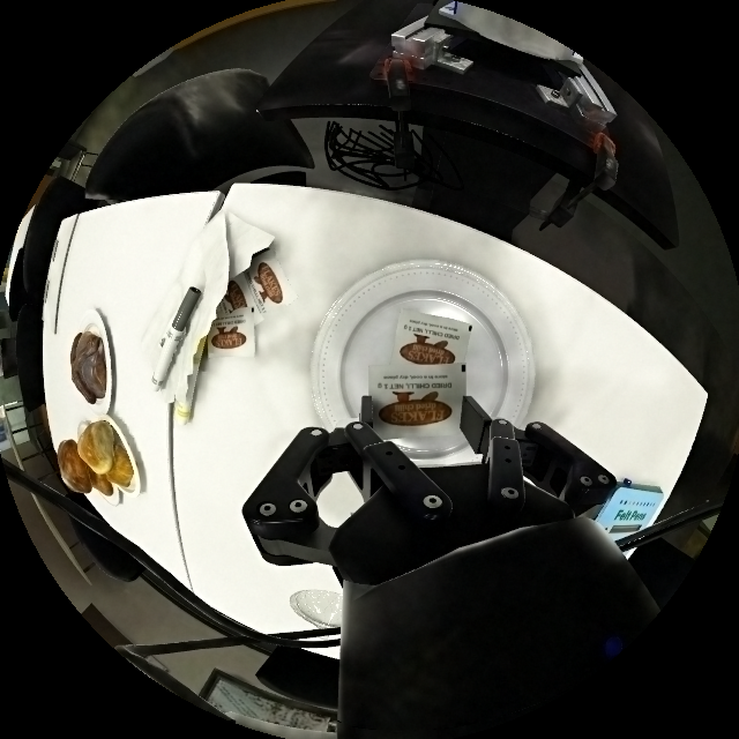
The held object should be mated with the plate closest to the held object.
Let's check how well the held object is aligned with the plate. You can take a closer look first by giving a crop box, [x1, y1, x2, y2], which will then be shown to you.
[240, 120, 660, 540]
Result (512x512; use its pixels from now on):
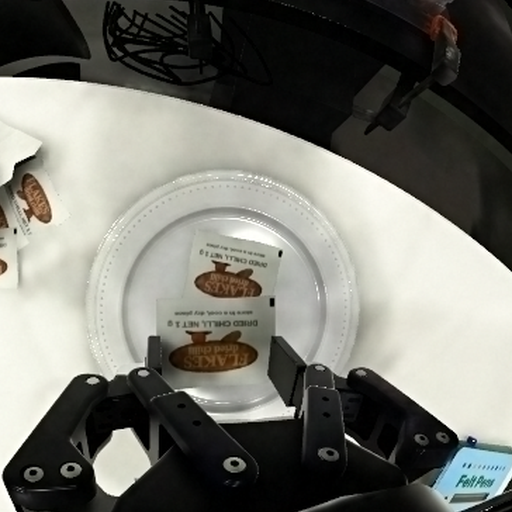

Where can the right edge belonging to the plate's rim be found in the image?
(351, 317)

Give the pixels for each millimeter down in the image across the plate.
1.5

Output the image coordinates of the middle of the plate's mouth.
(228, 316)

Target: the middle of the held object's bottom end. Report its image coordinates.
(216, 342)

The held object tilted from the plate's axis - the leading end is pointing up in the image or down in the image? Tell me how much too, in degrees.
Down, 4°

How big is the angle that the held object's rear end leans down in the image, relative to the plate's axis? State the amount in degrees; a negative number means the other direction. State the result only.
-4

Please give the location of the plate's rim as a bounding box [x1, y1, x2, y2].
[95, 179, 352, 436]

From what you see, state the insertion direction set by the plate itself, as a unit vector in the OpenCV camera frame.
[0.11, -0.12, 0.99]

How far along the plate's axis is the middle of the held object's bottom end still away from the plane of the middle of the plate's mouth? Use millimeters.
Hard to tell from nearly end-on: probably 25 to 47 mm. A look from the side would help.

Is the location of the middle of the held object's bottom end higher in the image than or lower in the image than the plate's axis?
Lower

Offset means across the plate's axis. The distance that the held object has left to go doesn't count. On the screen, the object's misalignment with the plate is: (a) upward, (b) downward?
(b) downward

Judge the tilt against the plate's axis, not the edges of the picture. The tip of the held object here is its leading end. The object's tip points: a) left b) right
a

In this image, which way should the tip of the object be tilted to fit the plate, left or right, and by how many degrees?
Right, 7 degrees

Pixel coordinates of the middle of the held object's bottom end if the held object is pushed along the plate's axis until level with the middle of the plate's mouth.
(212, 327)
